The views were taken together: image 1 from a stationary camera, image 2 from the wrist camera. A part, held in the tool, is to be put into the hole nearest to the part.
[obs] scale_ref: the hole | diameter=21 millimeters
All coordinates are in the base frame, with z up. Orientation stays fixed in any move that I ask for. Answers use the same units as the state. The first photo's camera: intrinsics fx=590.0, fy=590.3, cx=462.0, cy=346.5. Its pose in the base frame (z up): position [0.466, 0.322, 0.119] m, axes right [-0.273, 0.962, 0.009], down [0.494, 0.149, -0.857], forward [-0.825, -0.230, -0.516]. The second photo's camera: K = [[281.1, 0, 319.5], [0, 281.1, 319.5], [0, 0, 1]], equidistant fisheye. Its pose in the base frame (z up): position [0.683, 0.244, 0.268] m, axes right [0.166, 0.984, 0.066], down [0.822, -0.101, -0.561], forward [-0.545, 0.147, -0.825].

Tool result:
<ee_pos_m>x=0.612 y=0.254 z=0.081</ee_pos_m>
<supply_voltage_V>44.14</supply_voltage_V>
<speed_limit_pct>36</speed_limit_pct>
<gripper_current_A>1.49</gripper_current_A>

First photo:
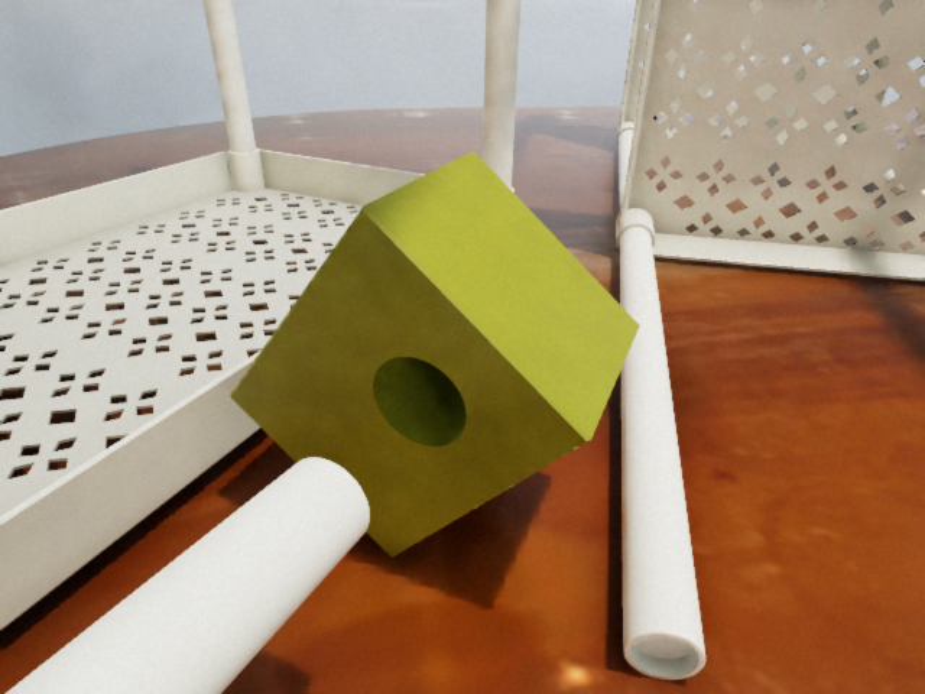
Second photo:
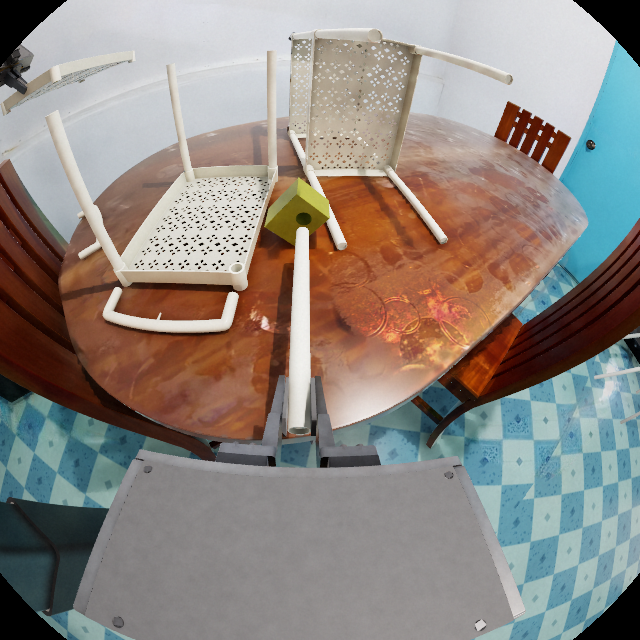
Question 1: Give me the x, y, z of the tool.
x=0.612 y=0.254 z=0.081
